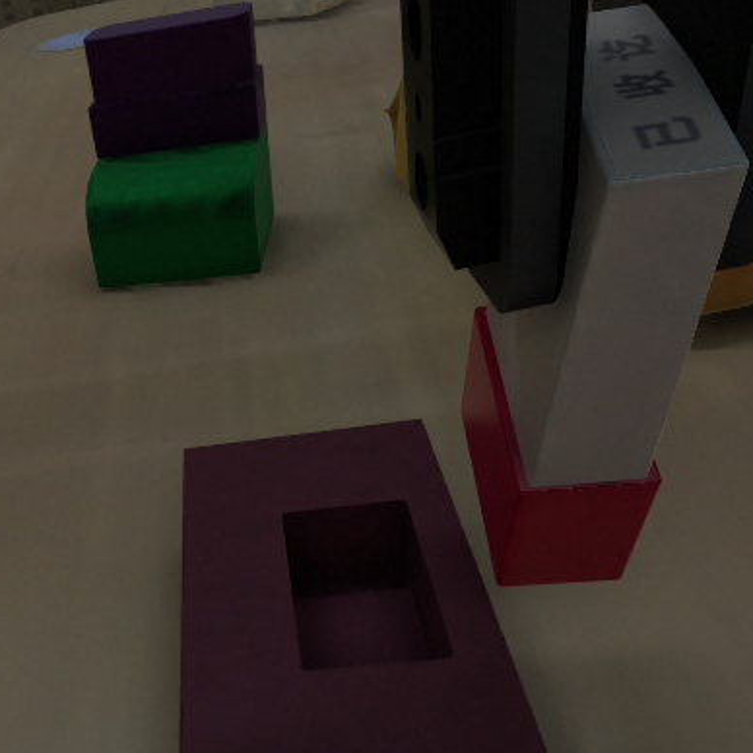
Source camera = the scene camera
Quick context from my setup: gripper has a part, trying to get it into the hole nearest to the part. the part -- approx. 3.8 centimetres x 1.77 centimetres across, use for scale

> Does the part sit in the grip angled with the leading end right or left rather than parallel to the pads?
Left
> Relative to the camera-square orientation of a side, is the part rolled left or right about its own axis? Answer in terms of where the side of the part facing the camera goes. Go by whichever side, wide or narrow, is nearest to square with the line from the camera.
Right
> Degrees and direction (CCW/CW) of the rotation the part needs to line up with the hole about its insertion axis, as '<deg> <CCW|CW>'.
3 CCW
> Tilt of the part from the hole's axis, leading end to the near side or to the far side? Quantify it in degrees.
Far side, 15 deg
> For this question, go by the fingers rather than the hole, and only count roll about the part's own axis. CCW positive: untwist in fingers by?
+6°
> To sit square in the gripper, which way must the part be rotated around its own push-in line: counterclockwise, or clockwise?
It must be rotated counterclockwise, by 6 degrees.
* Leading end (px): [534, 487]
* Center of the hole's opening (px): [358, 577]
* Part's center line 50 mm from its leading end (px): [604, 209]
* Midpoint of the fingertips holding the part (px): [599, 204]
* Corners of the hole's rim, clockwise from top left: [281, 513], [405, 498], [454, 657], [301, 671]
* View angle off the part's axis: 41 deg
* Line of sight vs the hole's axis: 51 deg
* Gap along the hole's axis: 15.8 mm
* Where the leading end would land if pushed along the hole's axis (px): [526, 564]
